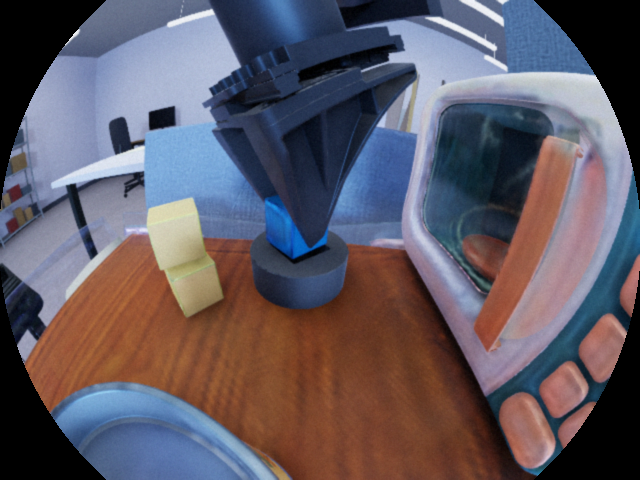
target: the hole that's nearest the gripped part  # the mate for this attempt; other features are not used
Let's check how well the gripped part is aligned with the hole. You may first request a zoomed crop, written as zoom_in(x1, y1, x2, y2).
zoom_in(240, 190, 350, 300)
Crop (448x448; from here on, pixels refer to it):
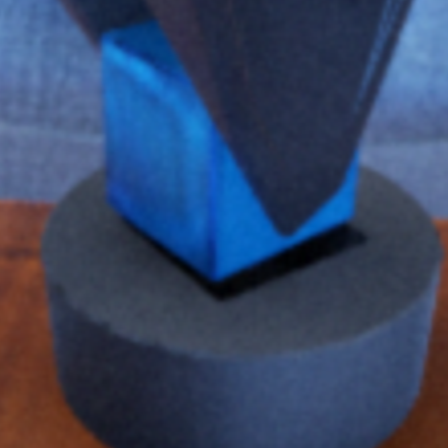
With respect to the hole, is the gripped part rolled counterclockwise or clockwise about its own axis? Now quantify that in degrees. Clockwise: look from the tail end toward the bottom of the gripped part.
counterclockwise, 4°
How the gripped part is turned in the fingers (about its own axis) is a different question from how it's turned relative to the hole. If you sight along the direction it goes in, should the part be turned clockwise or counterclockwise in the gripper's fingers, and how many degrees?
Clockwise, 5 degrees
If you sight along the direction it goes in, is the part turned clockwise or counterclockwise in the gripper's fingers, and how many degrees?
Counterclockwise, 5 degrees
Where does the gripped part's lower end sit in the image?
(228, 211)
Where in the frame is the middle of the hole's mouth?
(242, 227)
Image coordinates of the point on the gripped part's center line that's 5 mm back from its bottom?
(228, 184)
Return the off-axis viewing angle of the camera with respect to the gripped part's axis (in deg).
59°
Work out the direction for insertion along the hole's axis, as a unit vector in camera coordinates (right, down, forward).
[-0.07, 0.86, 0.50]
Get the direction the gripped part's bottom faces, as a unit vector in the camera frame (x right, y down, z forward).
[-0.07, 0.86, 0.50]
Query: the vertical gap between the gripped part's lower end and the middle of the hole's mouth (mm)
2.6 mm
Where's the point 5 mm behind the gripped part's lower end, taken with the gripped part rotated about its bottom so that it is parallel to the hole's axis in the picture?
(229, 184)
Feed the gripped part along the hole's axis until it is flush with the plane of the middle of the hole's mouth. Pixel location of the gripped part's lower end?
(228, 225)
